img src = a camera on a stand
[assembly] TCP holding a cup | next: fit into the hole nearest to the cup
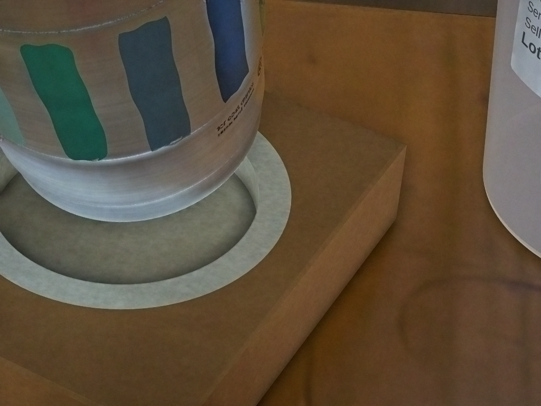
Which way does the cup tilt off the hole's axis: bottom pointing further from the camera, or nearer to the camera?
Further
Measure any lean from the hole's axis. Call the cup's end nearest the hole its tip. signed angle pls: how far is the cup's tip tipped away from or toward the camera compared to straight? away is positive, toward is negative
+15°
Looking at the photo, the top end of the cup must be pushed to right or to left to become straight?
right
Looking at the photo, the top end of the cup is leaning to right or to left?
left
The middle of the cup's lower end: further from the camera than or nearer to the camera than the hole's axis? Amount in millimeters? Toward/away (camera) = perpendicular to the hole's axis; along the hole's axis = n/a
Further, 2.3 mm
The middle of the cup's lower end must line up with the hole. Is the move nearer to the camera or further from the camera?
Nearer
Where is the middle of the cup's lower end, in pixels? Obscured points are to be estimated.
(135,116)
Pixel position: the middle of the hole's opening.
(125,189)
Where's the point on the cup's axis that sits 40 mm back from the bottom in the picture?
(106,16)
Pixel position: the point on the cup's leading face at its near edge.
(143,223)
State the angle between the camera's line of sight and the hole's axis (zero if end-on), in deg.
49°
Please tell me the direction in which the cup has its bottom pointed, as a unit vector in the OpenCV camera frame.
[0.10, 0.53, 0.84]
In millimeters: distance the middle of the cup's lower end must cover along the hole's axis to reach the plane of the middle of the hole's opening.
23.1 mm
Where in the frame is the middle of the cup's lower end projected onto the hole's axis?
(124,121)
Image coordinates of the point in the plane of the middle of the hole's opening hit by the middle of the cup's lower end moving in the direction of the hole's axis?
(136,183)
